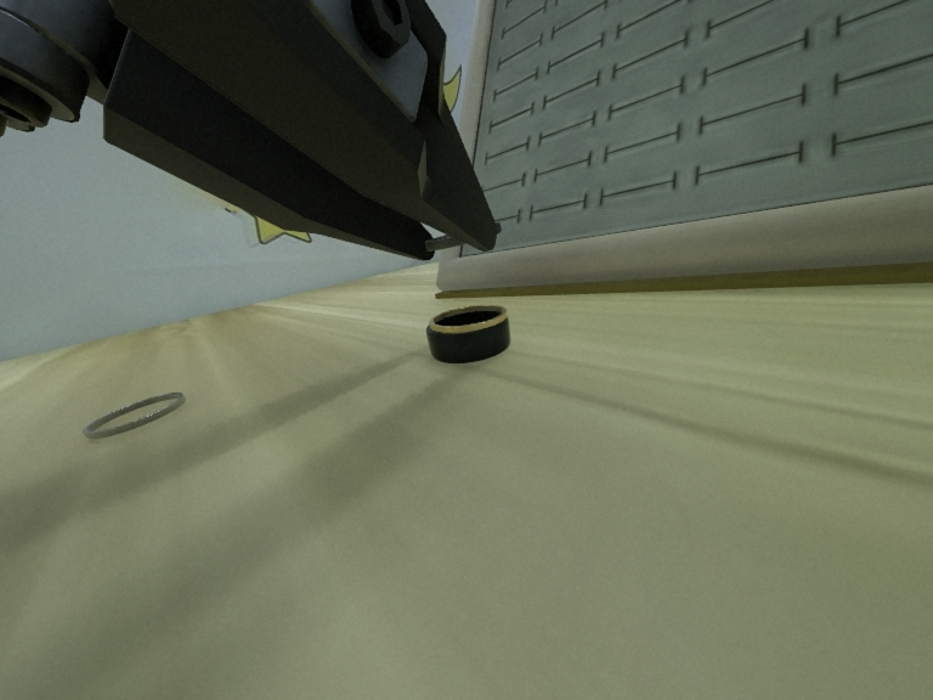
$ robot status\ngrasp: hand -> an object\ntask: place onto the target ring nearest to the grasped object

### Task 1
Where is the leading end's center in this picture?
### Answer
[464, 241]

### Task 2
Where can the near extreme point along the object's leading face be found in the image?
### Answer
[465, 244]

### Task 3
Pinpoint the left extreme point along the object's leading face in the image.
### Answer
[427, 250]

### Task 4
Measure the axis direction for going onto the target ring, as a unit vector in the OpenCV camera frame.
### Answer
[0.16, 0.92, 0.35]

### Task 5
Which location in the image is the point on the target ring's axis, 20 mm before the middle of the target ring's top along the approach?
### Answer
[454, 236]

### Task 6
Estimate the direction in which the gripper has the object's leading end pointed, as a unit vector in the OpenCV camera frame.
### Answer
[0.24, 0.88, 0.41]

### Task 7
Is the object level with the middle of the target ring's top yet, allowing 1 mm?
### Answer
no

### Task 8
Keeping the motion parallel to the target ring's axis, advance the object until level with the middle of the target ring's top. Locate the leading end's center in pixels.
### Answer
[474, 306]

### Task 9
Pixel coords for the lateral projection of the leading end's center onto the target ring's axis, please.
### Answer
[455, 242]

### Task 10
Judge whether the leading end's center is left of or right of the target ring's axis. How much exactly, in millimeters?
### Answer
2.3 mm right

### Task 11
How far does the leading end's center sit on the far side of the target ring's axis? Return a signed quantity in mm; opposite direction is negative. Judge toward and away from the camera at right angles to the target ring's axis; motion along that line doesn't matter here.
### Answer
7.4

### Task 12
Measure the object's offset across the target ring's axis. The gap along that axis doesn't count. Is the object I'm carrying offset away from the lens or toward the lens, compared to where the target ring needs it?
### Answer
It's offset away from the lens.

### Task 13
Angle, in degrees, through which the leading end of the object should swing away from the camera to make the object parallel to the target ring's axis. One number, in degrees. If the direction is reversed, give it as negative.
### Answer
-4

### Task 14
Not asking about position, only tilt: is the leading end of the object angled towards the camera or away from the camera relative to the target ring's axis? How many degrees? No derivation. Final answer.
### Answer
4 degrees away
